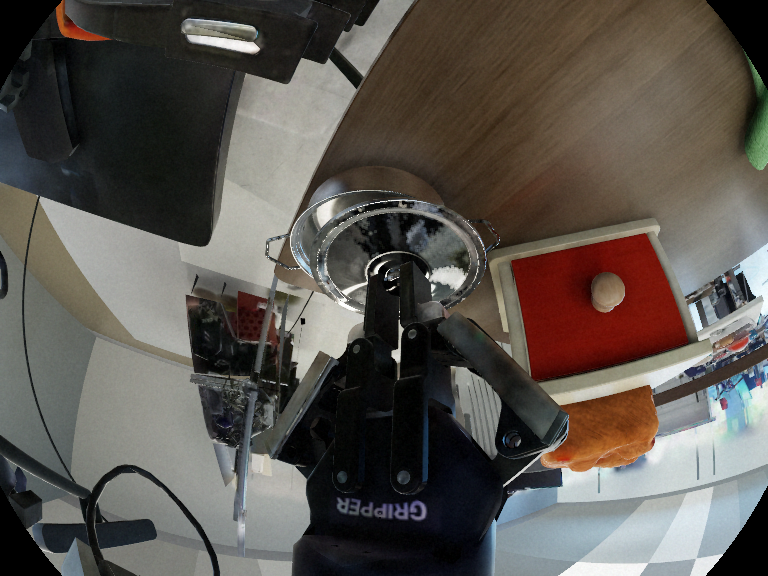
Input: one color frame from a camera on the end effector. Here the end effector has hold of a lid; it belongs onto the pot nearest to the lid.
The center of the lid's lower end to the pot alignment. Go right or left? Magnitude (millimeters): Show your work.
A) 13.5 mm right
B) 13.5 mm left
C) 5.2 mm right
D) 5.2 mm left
Leading end at (397, 269), pot at (374, 255)
Gap along the axis ≈ 9.9 mm
Pushed straight on, it lands at (398, 255)
Its miss has a component of 23.5 px right
Scale that way ≈ 1.74 px/mm
Offset = 23.5 / 1.74 = 13.5 mm
Final answer: B
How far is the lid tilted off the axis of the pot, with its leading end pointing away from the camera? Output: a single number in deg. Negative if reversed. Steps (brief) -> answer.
If it were straight, the lid would be seen about 56° from end-on
It's seen about 49° from end-on
Its rear end leans 56 - 49 = 7° toward the camera, so its leading end points away from the camera
Final answer: +7
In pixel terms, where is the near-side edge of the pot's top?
(373, 189)
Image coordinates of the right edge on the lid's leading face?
(482, 272)
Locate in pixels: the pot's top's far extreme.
(375, 297)
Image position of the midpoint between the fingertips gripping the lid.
(398, 279)
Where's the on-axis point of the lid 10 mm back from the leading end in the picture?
(397, 283)
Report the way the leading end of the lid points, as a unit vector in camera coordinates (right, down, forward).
[0.03, -0.79, 0.61]
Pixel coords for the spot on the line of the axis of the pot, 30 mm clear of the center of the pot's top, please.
(371, 301)
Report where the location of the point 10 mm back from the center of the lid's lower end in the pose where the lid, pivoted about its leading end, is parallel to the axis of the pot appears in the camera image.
(397, 284)
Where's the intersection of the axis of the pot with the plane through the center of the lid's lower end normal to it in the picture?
(373, 269)
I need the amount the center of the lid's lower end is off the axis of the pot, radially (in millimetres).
13.6 mm
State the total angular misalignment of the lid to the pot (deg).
7 deg
